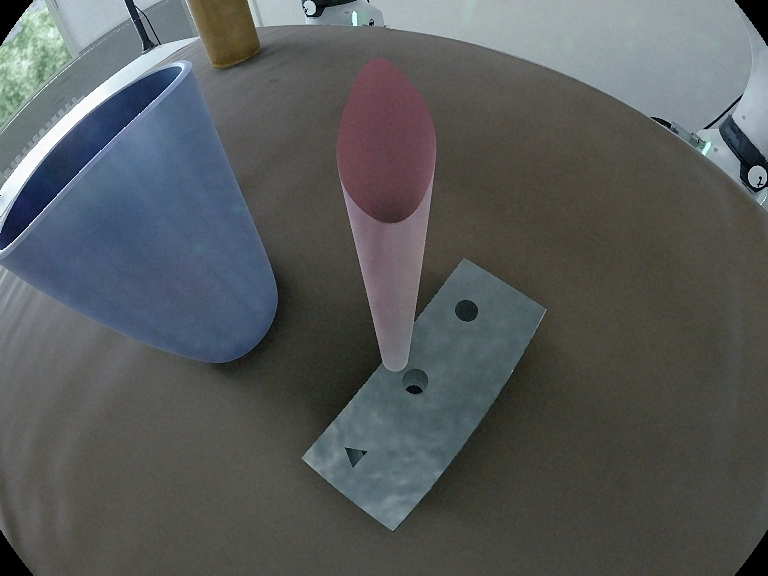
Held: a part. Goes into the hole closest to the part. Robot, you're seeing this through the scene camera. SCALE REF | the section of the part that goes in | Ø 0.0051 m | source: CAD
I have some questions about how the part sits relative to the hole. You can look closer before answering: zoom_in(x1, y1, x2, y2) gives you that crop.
zoom_in(360, 290, 470, 400)
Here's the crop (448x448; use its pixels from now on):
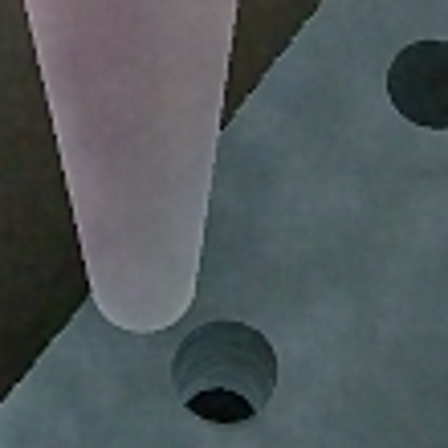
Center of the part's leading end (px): (143, 291)
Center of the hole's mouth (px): (225, 371)
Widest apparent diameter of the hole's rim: 107 px
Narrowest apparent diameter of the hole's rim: 102 px
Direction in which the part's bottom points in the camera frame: [0.04, 0.45, 0.89]
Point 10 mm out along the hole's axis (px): (229, 339)
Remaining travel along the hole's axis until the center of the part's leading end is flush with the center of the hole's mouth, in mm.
Can't tell exactly from nearly end-on: about 23 to 34 mm. A look from the side would settle it.
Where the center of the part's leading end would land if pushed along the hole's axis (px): (157, 381)
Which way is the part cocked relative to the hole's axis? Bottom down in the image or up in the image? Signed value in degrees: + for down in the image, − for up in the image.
-1.2
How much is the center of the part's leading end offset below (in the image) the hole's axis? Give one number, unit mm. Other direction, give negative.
0.6
